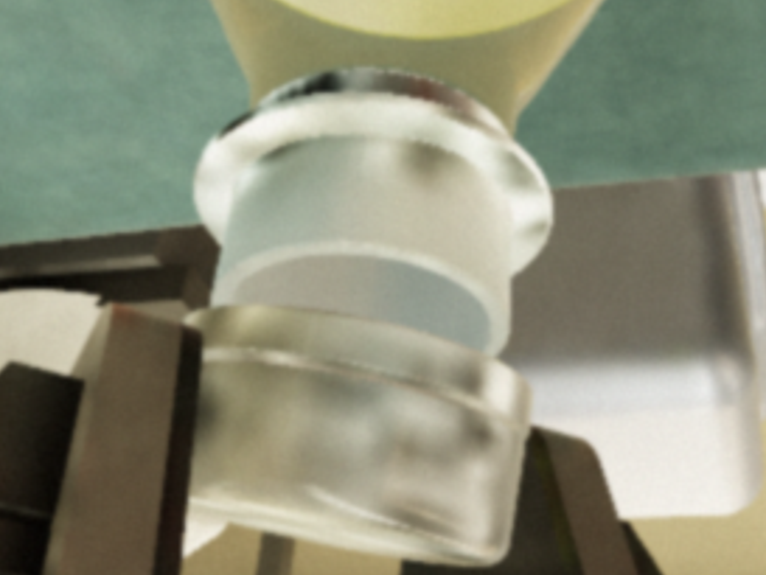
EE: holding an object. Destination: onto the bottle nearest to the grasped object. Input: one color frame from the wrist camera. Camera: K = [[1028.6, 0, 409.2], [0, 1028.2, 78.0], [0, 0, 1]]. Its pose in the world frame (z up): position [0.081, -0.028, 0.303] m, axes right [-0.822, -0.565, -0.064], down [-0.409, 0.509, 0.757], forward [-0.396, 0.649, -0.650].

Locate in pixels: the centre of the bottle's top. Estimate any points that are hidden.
[359, 326]
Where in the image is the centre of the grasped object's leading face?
[356, 363]
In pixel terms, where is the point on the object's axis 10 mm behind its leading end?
[329, 496]
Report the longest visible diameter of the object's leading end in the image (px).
359
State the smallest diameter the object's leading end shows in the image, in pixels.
83
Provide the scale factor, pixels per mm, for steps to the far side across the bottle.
5.6
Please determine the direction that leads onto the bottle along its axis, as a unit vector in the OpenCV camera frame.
[0.06, -0.76, 0.65]
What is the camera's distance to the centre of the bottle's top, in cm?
8.8 cm
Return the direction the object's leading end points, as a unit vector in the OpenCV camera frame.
[0.18, -0.86, 0.48]
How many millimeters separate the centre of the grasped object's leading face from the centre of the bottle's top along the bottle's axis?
4 mm
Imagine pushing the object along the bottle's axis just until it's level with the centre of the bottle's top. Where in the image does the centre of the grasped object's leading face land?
[361, 316]
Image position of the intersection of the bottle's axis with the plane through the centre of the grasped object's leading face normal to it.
[354, 372]
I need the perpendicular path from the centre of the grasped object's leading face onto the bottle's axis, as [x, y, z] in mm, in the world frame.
[-0.8, 1.6, 0.0]
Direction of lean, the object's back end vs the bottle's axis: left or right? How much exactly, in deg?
6° left
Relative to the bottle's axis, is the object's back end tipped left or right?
left
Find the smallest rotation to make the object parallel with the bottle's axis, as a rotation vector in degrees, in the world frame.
[13, 1, 0]
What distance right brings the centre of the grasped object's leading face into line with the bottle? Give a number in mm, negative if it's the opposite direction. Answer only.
0
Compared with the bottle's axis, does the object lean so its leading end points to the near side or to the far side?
near side
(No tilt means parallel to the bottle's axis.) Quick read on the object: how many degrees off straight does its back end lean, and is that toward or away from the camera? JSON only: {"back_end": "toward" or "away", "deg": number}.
{"back_end": "away", "deg": 12}
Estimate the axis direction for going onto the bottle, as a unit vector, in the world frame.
[0.00, 0.00, -1.00]
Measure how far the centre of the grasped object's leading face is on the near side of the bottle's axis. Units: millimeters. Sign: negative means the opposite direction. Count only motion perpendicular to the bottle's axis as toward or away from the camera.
2
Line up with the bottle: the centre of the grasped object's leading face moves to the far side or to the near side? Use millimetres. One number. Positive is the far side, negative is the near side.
2
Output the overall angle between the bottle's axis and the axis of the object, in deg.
13
